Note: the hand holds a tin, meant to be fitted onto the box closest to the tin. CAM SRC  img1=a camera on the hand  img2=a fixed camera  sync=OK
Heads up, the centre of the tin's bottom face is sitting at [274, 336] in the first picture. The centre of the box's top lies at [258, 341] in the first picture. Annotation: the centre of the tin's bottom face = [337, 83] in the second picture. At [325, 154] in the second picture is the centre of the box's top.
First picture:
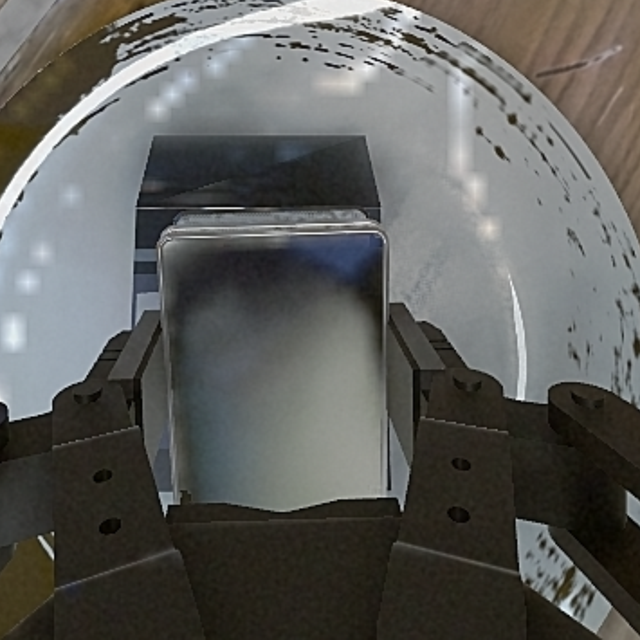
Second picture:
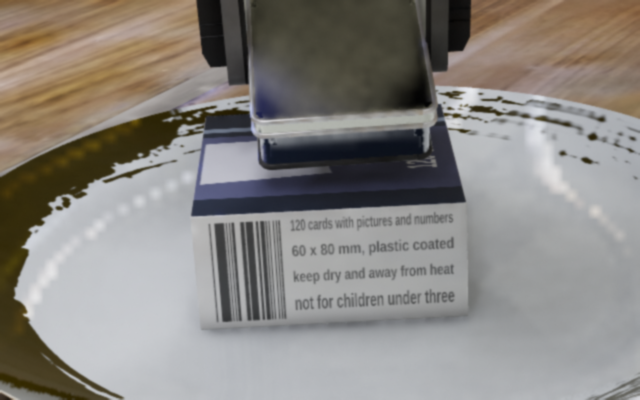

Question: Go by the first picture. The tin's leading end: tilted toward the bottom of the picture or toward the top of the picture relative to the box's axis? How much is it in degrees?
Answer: up, 21°
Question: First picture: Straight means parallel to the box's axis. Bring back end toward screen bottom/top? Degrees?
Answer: Toward screen top, 21°
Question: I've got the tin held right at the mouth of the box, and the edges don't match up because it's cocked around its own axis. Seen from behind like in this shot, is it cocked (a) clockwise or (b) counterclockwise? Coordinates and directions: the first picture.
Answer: b
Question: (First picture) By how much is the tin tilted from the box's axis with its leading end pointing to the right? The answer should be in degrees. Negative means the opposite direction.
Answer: 0
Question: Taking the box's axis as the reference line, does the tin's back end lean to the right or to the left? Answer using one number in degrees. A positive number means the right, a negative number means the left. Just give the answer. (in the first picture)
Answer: 0
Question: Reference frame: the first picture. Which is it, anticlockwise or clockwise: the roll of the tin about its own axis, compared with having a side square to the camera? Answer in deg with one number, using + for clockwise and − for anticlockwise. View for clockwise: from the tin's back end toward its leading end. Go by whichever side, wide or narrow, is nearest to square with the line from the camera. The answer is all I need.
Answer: 1
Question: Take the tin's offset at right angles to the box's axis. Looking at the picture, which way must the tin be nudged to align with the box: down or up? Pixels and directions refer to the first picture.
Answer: Down
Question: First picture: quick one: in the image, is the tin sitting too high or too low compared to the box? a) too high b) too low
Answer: a
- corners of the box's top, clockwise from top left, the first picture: [134, 203], [381, 202], [393, 493], [122, 493]
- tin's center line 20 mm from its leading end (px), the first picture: [276, 384]
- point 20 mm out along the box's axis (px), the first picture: [257, 356]
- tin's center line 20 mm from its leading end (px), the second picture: [335, 31]
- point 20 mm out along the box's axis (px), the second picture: [322, 92]
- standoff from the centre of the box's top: 20.9 mm
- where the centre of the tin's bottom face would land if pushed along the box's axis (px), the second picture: [340, 147]
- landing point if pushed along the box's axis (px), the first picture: [273, 323]
